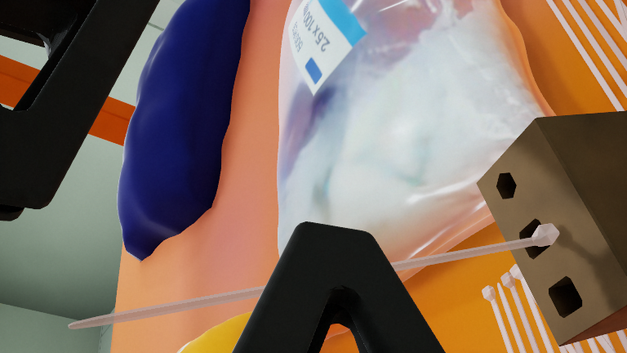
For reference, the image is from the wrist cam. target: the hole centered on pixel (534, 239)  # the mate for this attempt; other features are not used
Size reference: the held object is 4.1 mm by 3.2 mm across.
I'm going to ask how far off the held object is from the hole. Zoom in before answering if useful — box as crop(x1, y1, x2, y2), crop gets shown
crop(407, 110, 627, 330)
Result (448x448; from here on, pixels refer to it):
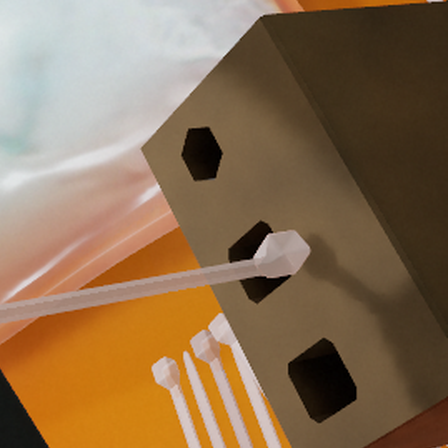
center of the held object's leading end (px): (297, 251)
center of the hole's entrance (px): (258, 262)
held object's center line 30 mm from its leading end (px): (62, 293)
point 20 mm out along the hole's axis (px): (111, 288)
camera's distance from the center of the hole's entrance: 15.8 cm
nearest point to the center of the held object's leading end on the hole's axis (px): (248, 264)
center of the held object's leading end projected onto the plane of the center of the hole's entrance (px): (307, 249)
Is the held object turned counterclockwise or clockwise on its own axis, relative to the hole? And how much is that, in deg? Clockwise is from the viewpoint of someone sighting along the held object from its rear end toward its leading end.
counterclockwise, 14.4 degrees
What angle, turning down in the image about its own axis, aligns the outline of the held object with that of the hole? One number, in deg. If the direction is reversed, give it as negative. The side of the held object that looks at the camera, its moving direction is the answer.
14.4
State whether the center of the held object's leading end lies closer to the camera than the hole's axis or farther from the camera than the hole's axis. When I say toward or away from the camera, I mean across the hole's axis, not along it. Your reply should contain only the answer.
closer
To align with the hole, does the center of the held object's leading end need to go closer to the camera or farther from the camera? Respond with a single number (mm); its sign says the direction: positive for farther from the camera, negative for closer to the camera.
7.5
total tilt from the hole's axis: 0.5 degrees
